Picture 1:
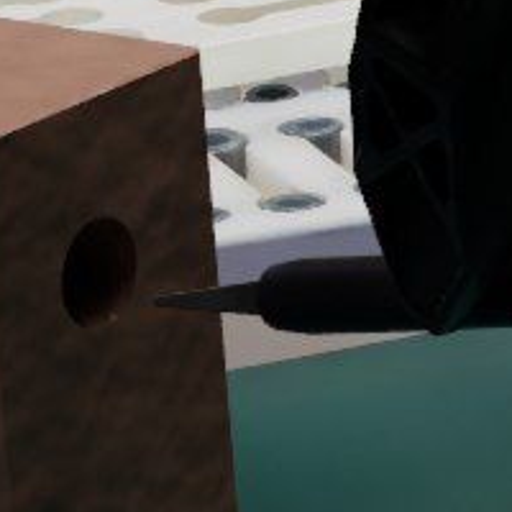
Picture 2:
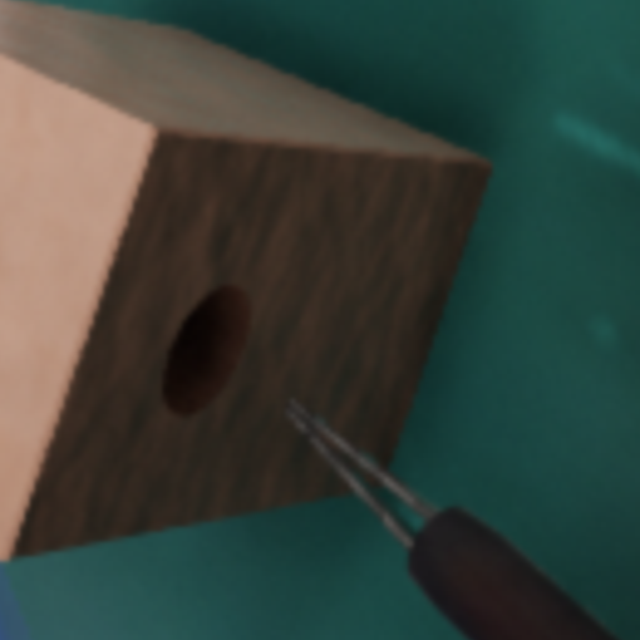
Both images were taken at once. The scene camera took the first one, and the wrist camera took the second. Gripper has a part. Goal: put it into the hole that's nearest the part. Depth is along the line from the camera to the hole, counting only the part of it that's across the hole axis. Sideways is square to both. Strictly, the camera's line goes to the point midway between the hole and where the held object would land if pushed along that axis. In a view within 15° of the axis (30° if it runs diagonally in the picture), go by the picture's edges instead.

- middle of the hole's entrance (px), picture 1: [99, 273]
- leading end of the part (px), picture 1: [157, 301]
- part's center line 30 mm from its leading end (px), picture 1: [321, 295]
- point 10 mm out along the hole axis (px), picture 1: [162, 285]
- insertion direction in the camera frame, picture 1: [-0.71, -0.14, 0.69]
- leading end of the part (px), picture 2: [289, 405]
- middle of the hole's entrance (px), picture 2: [207, 350]
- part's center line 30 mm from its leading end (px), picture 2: [491, 591]
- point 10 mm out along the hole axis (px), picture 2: [284, 392]
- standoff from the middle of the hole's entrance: 10 mm
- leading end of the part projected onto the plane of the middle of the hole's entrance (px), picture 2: [211, 362]
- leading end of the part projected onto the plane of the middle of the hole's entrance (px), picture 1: [93, 288]
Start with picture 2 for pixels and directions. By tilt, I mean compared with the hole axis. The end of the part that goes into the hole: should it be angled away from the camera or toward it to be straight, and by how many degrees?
Toward the camera, 11°
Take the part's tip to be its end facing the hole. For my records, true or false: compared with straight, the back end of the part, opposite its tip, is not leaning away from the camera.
True
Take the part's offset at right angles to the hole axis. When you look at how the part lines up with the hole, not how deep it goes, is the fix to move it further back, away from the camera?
No
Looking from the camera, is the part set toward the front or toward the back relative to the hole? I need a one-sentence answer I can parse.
It is set toward the back.
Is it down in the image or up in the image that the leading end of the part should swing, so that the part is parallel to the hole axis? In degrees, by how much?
down, 11°
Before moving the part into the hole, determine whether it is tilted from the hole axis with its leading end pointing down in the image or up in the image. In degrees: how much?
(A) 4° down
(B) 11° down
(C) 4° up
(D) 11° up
D
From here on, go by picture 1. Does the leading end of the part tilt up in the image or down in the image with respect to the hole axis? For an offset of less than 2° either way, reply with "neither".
down
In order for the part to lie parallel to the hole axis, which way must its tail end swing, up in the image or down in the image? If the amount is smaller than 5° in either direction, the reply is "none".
down
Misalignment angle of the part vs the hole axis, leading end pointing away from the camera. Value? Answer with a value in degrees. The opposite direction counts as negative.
+13
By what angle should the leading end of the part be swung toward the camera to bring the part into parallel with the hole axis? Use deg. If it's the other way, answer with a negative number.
+13
